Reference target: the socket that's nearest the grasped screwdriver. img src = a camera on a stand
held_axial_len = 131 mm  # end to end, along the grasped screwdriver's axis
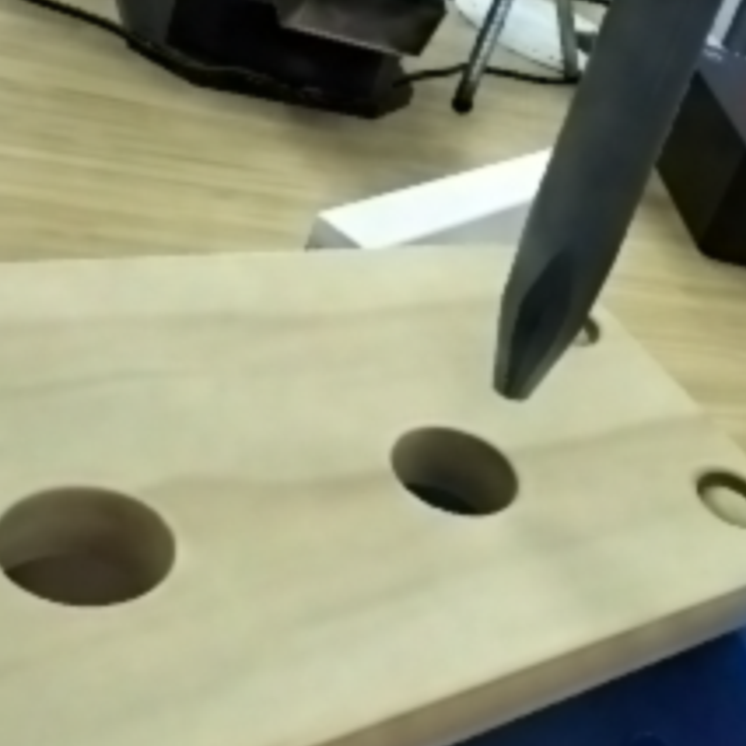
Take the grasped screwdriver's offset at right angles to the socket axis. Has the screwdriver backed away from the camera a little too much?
Yes
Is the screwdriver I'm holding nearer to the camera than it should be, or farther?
It's farther than it should be.
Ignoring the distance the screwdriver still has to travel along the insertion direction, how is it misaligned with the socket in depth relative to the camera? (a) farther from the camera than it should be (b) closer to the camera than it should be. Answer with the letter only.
a
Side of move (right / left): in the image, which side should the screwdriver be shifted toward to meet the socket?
Left
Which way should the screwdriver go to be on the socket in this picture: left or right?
left
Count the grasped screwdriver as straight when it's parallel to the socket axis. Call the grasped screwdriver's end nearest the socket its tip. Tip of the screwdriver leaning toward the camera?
Yes
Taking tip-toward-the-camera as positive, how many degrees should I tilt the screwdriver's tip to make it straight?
-9 degrees
